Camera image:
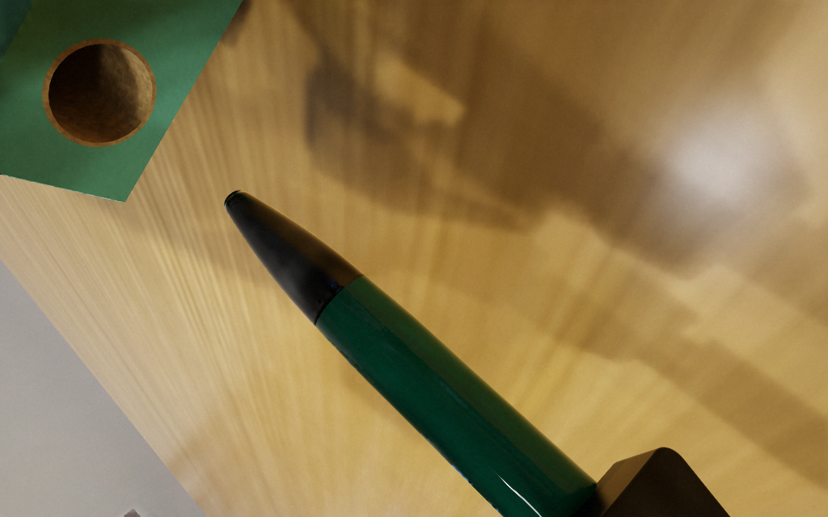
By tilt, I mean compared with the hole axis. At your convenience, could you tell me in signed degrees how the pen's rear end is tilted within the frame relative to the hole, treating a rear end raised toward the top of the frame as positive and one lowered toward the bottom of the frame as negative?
-9°

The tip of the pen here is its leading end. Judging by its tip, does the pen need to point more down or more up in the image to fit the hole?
down

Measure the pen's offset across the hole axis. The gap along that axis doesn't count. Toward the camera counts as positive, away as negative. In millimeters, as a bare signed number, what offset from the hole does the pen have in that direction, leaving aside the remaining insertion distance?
0.8

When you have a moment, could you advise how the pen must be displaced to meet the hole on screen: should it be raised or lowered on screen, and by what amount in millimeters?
Raised, 2.5 mm

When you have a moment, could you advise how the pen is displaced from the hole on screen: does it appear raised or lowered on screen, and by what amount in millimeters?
Lowered, 2.5 mm
